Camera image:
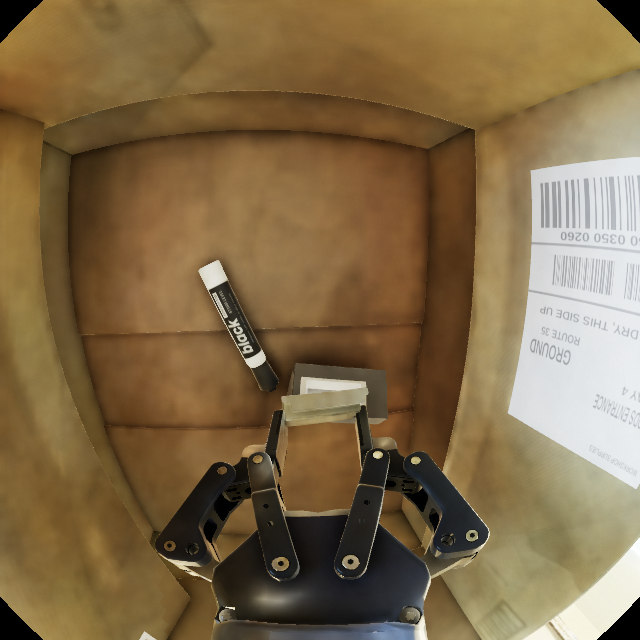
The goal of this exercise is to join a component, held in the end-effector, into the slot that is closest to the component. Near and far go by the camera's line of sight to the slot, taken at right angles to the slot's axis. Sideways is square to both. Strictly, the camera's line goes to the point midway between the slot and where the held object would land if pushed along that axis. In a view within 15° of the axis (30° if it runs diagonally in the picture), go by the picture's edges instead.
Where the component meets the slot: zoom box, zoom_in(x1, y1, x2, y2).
zoom_in(230, 350, 400, 520)
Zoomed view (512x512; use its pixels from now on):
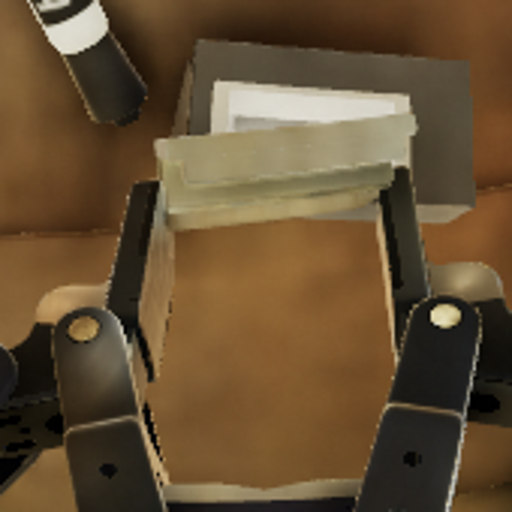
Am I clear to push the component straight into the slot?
Not yet. Tilt the component's rear end 9.8° to the left and 11.6° further from the camera, pivoting on its leading end. Twist it 11.0° clockwise, as seen from its rear end. Move the component 6 mm to the right and 26 mm further from the camera. Then slide it straight in.
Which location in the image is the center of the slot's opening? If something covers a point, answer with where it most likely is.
(312,133)
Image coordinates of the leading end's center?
(259,175)
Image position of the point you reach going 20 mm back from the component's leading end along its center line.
(276,179)
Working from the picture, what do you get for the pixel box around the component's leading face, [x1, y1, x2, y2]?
[154, 119, 362, 231]
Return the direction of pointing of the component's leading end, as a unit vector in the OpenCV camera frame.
[-0.17, 0.26, 0.95]
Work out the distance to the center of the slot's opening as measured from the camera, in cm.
23.0 cm
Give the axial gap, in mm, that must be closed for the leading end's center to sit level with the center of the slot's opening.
Unclear from this far: roughly 22 to 46 mm. A closer look would settle it.
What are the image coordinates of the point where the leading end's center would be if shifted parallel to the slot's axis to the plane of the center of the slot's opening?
(244,206)
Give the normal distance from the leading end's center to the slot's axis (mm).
27
